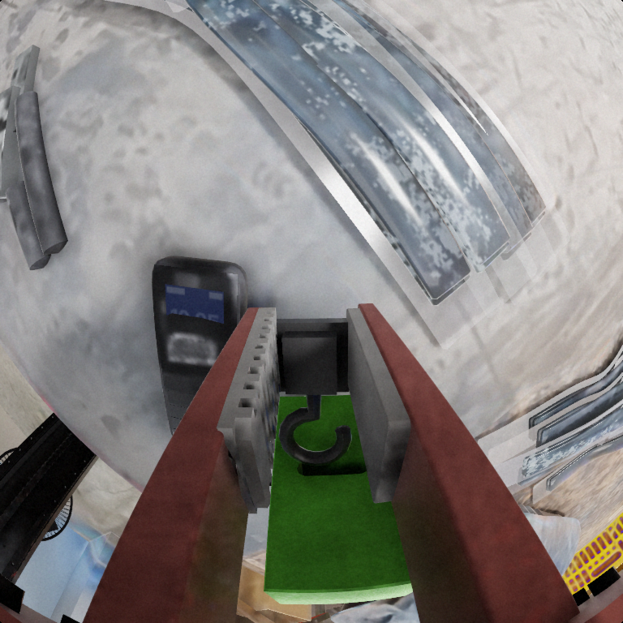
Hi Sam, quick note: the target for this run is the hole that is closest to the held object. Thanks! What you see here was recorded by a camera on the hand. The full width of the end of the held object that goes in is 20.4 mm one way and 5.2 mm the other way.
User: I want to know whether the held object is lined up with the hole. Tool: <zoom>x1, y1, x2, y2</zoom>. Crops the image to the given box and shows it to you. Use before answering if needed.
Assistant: <zoom>170, 250, 440, 520</zoom>
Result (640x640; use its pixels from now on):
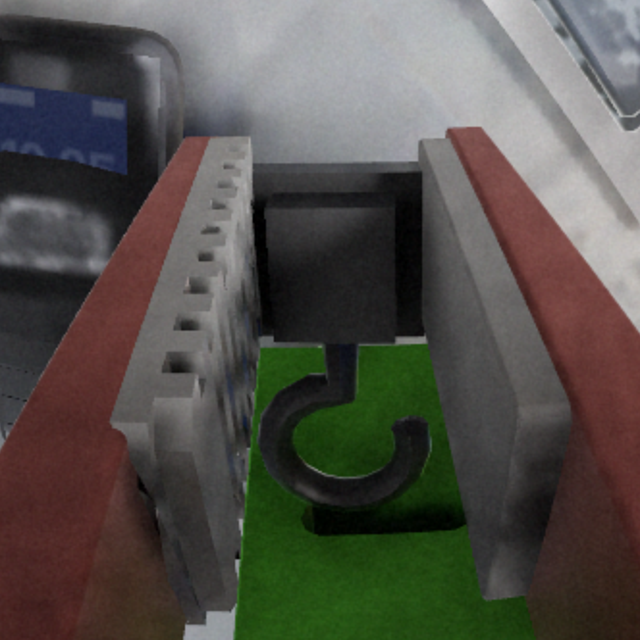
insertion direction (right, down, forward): [0.02, 0.87, 0.50]

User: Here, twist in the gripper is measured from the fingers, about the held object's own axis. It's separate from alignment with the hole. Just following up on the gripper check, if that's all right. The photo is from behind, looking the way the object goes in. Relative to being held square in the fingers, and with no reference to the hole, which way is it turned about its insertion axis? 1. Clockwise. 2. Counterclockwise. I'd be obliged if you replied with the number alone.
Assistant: 1

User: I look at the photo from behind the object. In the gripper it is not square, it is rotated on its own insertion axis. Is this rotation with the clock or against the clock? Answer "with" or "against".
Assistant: with

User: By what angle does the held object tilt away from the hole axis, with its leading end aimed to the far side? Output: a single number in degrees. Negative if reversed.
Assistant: -17

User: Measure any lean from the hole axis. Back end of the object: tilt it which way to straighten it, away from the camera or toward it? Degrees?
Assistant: Toward the camera, 17°

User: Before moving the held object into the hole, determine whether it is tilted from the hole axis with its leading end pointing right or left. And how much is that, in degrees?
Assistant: right, 1 deg

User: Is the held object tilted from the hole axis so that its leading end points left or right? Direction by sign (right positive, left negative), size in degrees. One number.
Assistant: 1

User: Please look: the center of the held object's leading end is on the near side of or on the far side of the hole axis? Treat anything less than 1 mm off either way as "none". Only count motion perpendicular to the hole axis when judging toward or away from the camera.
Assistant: none

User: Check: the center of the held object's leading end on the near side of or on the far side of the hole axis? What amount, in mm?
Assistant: 0 mm
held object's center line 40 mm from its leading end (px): [334, 201]
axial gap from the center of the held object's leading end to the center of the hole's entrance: 2 mm
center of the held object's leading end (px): [345, 507]

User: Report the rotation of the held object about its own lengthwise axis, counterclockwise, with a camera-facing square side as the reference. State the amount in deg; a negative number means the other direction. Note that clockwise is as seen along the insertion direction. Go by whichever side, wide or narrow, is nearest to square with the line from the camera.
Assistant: -5
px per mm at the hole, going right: 8.0
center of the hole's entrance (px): [386, 513]

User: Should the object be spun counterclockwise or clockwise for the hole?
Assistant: Counterclockwise

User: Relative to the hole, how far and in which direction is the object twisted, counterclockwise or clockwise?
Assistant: It's twisted 5° clockwise.
